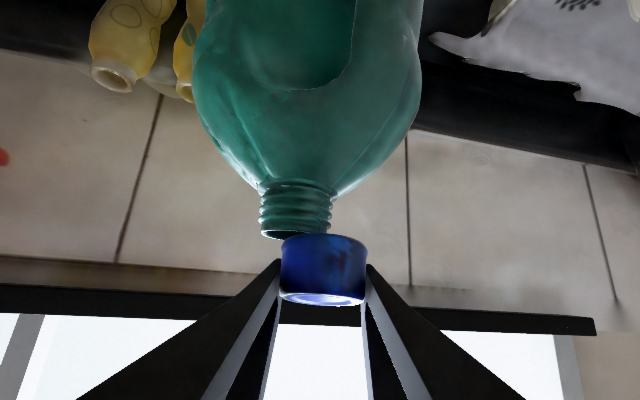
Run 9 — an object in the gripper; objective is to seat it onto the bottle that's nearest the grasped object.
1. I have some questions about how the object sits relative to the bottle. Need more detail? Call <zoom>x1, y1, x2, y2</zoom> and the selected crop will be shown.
<zoom>180, 100, 440, 360</zoom>
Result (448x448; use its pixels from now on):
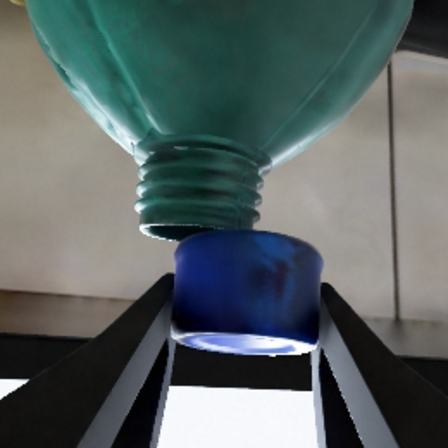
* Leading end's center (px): [249, 255]
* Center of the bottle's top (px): [195, 235]
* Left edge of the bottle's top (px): [138, 230]
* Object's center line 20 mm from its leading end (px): [243, 344]
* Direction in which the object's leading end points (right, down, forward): [0.06, -0.88, 0.46]
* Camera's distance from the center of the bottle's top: 11.6 cm
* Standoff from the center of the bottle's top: 4 mm
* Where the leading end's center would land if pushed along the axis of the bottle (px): [250, 238]
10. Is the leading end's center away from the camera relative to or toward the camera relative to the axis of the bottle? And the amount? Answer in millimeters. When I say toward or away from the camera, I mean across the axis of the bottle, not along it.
Can't tell exactly from this view: probably between 7 mm toward and 3 mm away. A closer look or another angle would help.
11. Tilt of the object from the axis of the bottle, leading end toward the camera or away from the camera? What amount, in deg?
Away, 10°
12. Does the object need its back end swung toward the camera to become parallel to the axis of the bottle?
No
